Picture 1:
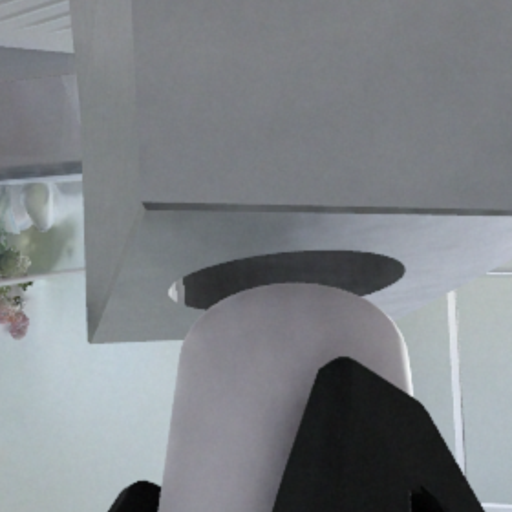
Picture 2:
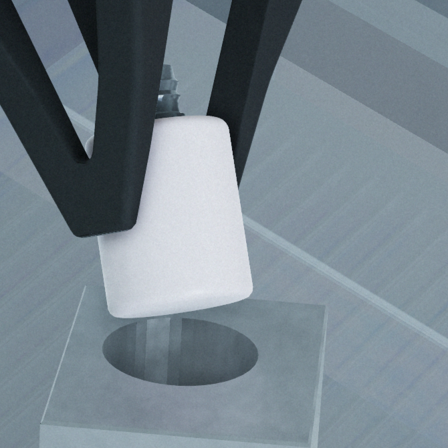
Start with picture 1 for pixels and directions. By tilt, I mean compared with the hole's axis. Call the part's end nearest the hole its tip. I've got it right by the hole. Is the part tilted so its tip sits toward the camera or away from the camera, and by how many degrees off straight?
Tip away from the camera, 31°

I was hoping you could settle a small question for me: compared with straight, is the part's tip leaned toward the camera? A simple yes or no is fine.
No

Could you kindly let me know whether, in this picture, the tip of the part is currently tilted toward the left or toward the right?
The tip is tilted toward the right.

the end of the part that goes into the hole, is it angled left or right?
right
